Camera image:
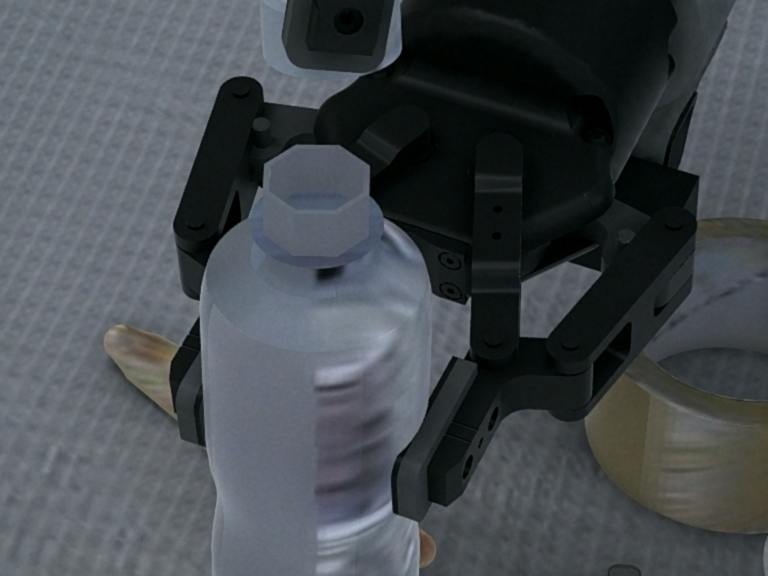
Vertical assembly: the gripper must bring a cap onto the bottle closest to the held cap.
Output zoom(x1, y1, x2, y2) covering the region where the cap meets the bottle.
zoom(130, 0, 460, 330)
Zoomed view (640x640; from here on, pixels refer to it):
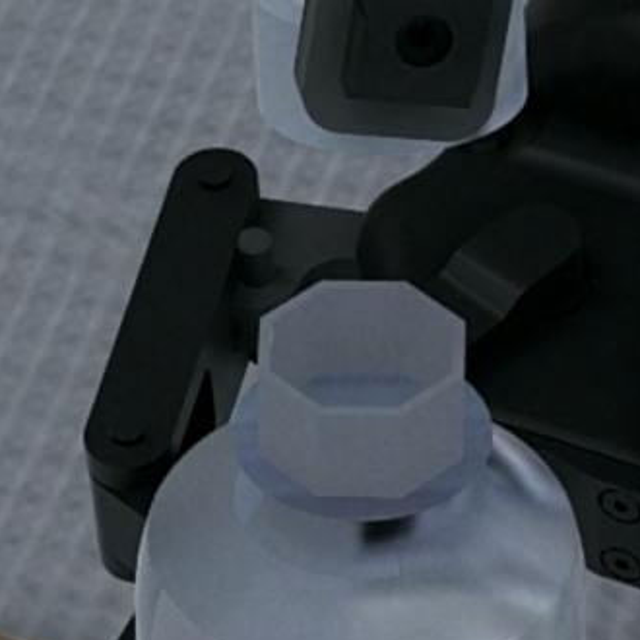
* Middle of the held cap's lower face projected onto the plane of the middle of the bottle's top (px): (391, 270)
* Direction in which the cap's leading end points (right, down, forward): [0.04, 0.86, 0.50]
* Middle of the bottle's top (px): (362, 346)
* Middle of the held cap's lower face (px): (392, 96)
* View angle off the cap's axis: 65°
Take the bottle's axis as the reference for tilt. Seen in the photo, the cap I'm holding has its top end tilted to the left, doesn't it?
Yes
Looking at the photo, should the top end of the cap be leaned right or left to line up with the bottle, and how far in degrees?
Right, 3°
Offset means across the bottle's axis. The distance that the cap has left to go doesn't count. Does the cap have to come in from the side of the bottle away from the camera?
Yes
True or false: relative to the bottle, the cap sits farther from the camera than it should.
True
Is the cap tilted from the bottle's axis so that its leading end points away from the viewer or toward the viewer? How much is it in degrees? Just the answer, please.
13° toward
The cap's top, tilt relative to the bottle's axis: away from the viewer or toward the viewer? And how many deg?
13° away
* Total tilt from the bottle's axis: 13°
